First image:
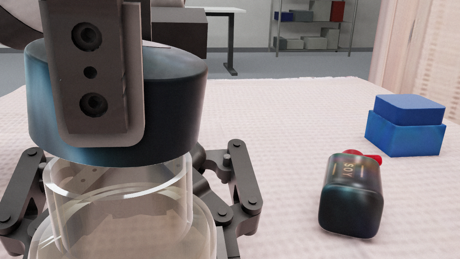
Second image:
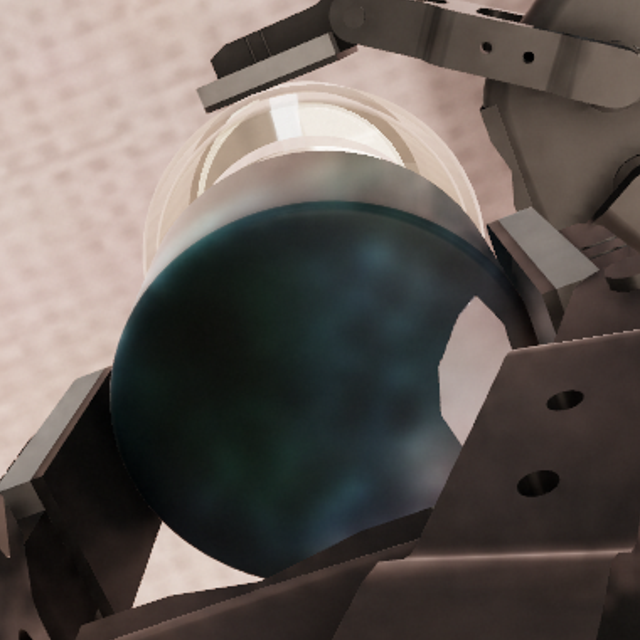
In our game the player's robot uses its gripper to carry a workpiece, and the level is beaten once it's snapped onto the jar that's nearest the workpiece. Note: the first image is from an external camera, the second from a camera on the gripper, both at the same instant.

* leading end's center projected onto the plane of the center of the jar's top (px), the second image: (319, 302)
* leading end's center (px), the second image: (323, 325)
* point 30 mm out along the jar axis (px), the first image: (113, 87)
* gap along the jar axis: 1.5 cm
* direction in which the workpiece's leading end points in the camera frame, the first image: [-0.17, 0.90, 0.39]
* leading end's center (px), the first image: (119, 127)

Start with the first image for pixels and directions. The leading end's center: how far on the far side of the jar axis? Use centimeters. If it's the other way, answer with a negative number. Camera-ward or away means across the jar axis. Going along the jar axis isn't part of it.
0.0
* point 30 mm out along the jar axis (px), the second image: (327, 350)
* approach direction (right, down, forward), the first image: [-0.02, 0.93, 0.36]
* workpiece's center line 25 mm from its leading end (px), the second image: (328, 402)

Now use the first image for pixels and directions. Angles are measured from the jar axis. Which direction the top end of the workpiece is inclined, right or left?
It is inclined to the right.

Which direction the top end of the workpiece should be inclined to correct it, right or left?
It should be inclined to the left.
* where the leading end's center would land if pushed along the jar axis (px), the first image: (122, 162)
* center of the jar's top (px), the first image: (121, 162)
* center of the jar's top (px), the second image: (320, 298)

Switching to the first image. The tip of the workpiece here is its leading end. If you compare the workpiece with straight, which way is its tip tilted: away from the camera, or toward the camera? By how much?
Away from the camera, 5 degrees

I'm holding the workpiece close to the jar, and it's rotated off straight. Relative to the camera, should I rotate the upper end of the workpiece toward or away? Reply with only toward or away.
away
